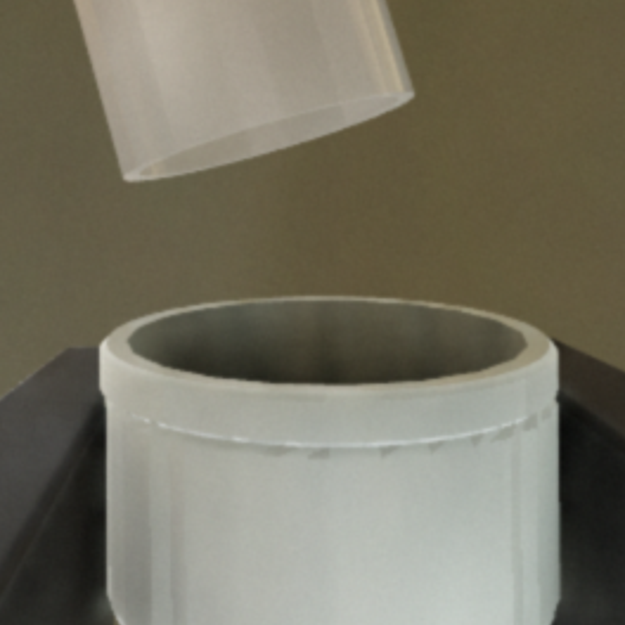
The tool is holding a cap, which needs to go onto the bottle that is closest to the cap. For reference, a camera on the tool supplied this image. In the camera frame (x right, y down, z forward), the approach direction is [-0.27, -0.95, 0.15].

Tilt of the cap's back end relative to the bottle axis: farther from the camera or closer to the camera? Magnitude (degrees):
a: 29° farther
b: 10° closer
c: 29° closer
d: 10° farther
d

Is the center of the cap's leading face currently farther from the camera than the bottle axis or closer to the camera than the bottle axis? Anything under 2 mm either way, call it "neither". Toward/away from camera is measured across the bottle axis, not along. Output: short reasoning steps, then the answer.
Leading end at (324, 336), bottle at (268, 138)
Gap along the axis ≈ 16.0 mm
Pushed straight on, it lands at (262, 124)
Its miss has a component of 15.7 px closer to the camera
Scale that way ≈ 1.42 px/mm
Offset = 15.7 / 1.42 = 11.1 mm
Answer: Closer

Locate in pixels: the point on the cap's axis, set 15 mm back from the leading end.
(327, 541)

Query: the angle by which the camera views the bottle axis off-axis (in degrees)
84°

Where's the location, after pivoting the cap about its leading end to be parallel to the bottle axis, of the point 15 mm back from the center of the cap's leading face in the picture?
(384, 544)

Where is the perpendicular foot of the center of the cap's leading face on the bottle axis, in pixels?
(324, 329)
